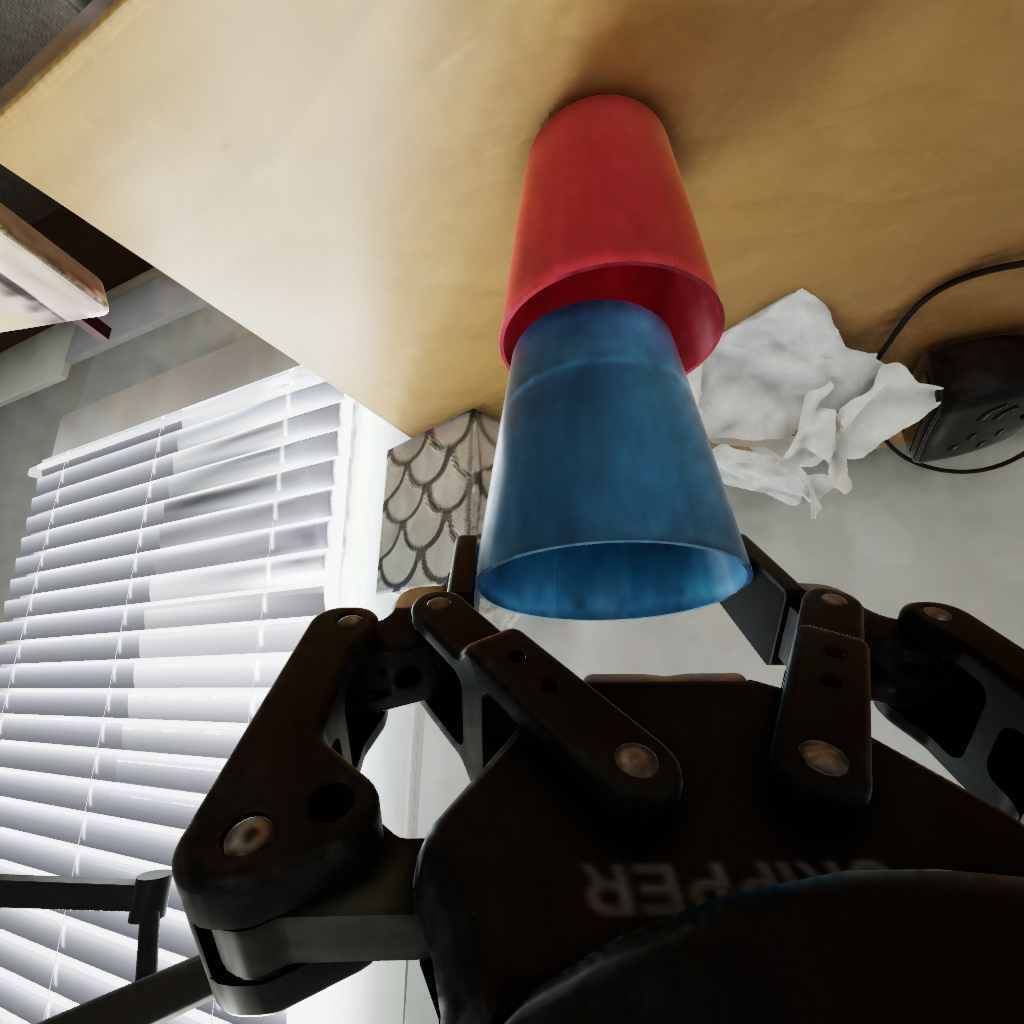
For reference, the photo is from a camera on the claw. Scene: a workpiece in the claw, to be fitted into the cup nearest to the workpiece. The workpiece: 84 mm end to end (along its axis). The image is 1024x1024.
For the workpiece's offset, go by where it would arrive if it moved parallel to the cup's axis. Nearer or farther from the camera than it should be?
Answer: farther

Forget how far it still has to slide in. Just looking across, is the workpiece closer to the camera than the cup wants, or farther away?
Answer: farther away

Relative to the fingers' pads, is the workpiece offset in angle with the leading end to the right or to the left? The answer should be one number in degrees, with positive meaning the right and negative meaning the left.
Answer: 1

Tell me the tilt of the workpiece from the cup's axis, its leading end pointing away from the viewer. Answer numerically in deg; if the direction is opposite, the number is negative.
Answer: 7

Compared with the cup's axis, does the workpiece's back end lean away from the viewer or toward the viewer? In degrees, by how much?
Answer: 7° toward

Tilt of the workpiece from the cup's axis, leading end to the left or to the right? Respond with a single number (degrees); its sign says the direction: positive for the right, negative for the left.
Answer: -1

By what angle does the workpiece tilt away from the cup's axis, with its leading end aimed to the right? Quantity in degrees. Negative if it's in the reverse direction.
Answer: -1

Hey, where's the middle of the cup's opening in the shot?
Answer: (608, 345)

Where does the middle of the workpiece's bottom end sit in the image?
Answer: (591, 361)

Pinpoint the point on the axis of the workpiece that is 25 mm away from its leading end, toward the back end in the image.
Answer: (595, 419)

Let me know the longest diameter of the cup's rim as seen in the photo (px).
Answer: 218

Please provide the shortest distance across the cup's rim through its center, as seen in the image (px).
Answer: 131

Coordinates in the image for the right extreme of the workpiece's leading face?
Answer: (674, 350)

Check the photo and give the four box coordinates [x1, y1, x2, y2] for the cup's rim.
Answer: [504, 265, 720, 399]

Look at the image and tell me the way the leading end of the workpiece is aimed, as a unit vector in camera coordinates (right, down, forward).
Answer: [0.01, -0.91, 0.42]

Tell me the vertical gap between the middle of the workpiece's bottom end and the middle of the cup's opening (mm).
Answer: 4.8

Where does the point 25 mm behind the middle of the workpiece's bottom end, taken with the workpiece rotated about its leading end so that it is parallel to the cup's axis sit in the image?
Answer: (594, 424)

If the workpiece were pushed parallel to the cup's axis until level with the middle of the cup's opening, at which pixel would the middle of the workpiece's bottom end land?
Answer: (590, 349)

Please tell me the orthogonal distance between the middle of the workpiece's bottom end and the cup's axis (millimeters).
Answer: 6.3
